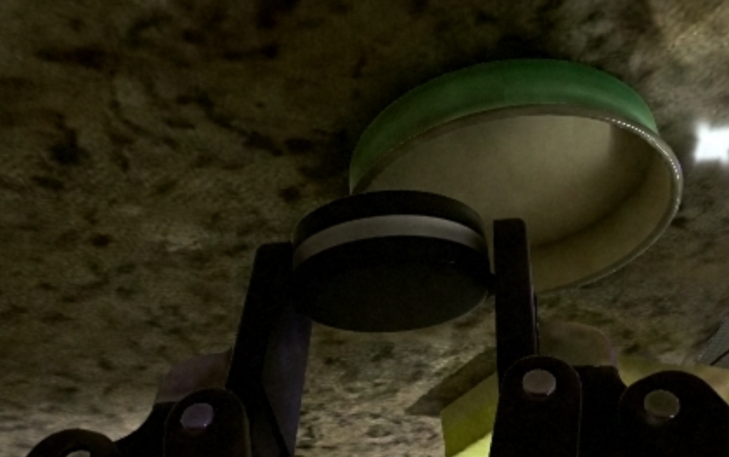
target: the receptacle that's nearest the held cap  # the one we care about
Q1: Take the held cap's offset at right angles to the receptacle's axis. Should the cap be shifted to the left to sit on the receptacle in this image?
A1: No
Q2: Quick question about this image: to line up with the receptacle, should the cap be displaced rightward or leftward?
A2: It should be displaced rightward.
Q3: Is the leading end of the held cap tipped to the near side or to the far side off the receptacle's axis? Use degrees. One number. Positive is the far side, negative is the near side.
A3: -6
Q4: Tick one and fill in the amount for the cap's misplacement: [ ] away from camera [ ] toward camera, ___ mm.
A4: Toward camera, 8.7 mm
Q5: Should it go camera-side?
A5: No.
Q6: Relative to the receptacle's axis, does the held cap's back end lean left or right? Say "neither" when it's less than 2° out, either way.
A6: neither
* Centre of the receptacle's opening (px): (512, 225)
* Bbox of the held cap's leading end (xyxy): [291, 188, 484, 277]
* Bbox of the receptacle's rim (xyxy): [353, 118, 673, 302]
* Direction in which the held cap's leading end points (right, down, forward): [-0.08, -0.89, 0.45]
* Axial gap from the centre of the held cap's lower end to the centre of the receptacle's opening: 0.46 cm
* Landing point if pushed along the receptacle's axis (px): (387, 219)
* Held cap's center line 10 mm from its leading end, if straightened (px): (392, 278)
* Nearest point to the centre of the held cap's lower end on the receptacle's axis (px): (515, 243)
